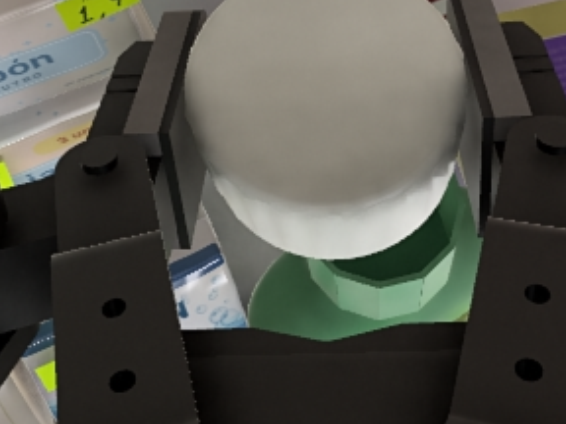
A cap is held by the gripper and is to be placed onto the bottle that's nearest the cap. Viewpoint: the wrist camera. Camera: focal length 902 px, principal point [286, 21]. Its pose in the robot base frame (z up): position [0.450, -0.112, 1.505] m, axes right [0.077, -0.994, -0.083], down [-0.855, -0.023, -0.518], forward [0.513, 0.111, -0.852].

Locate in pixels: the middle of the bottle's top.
[379, 204]

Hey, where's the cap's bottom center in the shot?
[332, 144]

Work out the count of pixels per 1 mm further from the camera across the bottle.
4.3

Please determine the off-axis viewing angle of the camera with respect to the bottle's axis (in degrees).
20 deg

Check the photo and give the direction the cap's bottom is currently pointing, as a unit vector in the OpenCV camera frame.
[0.08, 0.41, 0.91]

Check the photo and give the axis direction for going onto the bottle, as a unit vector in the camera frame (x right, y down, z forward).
[0.08, 0.52, 0.85]

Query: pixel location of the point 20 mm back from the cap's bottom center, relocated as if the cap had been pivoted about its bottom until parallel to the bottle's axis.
[327, 94]

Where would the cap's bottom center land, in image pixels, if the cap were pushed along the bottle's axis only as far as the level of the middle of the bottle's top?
[339, 223]

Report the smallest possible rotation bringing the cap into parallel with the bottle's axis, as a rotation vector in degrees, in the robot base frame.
[-1, 7, 0]

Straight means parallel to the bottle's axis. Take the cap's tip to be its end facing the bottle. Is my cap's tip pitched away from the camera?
Yes.

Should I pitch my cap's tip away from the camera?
No.

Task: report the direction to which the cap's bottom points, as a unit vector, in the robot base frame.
[0.12, 0.02, -0.99]

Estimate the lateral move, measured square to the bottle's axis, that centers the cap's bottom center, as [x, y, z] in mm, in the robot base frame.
[4.8, -8.6, 0.0]

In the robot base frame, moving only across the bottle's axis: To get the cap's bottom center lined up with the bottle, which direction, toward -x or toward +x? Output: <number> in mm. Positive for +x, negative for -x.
4.8

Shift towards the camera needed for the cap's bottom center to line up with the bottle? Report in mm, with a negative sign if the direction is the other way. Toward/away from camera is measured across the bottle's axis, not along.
-4.1
